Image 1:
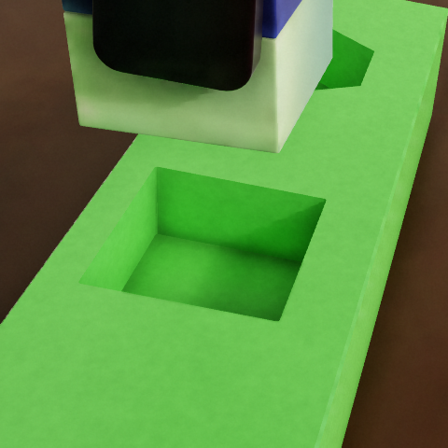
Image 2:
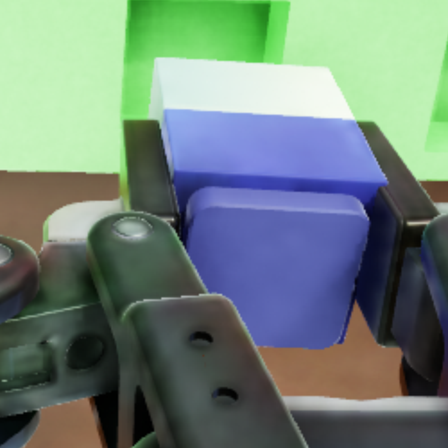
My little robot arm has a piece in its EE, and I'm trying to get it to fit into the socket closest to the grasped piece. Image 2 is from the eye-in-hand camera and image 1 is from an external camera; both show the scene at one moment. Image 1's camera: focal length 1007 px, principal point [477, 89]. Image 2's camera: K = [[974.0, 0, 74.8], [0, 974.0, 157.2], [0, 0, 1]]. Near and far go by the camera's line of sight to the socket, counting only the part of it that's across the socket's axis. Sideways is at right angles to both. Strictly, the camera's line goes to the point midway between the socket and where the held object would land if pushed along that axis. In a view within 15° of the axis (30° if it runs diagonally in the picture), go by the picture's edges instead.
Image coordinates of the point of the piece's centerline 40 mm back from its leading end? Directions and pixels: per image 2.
[265, 265]
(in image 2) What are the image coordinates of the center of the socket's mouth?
[201, 75]
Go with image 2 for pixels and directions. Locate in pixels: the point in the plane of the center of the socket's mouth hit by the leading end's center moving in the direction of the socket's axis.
[205, 74]
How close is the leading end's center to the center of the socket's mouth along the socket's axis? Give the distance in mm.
32.5 mm
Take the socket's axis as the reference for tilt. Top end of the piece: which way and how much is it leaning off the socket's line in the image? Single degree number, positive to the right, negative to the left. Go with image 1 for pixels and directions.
-4°
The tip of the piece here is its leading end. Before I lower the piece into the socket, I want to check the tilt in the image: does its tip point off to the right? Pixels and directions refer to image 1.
Yes
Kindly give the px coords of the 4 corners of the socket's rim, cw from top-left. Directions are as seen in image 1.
[155, 166], [326, 199], [279, 321], [77, 283]
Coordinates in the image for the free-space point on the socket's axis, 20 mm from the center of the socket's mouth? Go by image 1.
[214, 149]
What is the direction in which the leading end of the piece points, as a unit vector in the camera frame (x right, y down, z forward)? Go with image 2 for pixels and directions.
[0.00, -0.51, 0.86]
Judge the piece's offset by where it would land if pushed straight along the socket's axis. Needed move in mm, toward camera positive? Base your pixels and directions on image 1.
-0.7 mm
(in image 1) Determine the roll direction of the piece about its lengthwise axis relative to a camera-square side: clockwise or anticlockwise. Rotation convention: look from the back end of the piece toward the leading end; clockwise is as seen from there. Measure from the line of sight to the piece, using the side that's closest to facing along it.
clockwise
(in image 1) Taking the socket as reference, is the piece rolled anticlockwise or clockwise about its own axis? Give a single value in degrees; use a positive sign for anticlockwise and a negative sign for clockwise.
-2
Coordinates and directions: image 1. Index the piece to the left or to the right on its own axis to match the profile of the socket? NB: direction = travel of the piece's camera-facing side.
right
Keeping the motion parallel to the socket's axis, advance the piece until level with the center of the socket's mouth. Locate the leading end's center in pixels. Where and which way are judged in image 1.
[211, 240]
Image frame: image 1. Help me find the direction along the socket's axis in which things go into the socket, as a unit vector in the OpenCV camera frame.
[-0.16, 0.84, 0.51]
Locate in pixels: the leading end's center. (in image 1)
[215, 90]
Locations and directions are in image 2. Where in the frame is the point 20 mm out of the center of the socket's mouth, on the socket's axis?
[215, 111]
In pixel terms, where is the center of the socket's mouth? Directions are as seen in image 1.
[212, 237]
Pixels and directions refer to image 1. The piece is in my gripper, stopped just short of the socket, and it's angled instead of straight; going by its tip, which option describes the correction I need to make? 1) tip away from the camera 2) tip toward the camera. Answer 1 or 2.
1
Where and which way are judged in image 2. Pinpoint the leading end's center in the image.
[229, 137]
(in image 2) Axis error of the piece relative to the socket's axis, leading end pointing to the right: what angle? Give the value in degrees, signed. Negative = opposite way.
3
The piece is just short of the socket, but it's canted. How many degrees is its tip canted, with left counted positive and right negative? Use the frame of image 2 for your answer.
-3°
